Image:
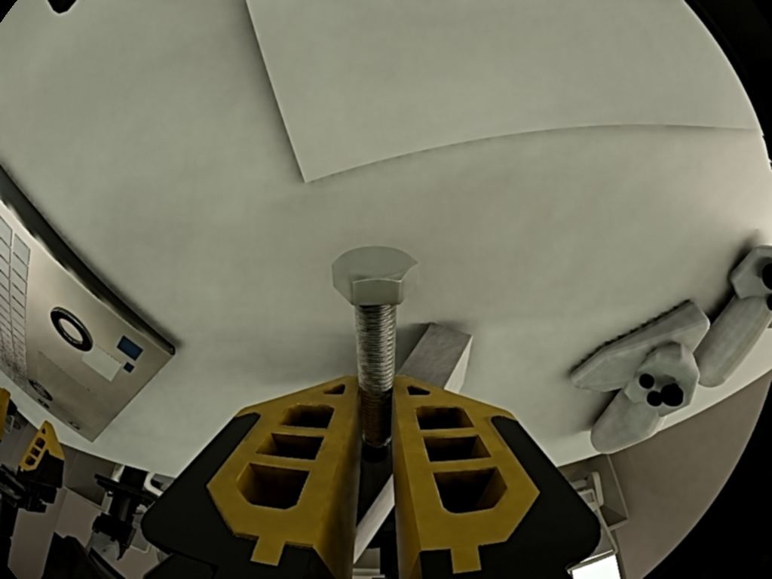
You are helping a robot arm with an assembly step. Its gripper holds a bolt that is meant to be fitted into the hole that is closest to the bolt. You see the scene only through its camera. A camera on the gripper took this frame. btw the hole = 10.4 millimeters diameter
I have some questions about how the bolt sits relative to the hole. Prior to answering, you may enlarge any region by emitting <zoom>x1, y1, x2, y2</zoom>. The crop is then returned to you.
<zoom>320, 370, 460, 510</zoom>
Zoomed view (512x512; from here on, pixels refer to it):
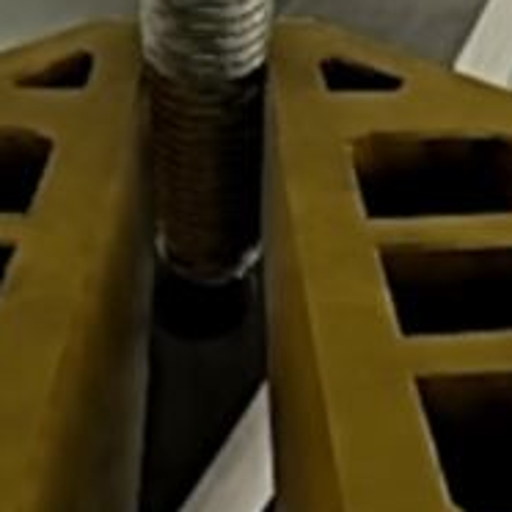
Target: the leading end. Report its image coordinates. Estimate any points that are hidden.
[210, 246]
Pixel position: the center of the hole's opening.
[198, 288]
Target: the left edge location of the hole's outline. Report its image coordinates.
[141, 297]
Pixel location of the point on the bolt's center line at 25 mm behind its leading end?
[207, 55]
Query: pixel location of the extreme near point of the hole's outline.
[208, 338]
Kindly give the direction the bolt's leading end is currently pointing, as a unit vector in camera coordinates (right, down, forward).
[-0.01, 0.87, 0.50]
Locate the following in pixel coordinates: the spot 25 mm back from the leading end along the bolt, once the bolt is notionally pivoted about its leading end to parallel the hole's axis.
[183, 92]
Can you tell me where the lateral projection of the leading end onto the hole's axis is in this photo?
[193, 267]
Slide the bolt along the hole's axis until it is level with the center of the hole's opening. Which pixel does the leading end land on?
[214, 267]
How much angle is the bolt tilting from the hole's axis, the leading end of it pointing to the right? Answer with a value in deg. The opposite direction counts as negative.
-5
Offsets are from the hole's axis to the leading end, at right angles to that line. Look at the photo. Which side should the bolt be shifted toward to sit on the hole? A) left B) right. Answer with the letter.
A
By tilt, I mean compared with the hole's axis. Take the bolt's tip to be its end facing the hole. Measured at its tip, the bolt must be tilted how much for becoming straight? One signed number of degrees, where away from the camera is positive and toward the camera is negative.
+7°
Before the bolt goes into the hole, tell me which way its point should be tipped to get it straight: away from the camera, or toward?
Away
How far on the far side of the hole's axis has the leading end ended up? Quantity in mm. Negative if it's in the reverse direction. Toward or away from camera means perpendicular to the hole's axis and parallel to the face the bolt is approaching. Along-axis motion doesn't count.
1.8
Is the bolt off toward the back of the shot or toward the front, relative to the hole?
Toward the back
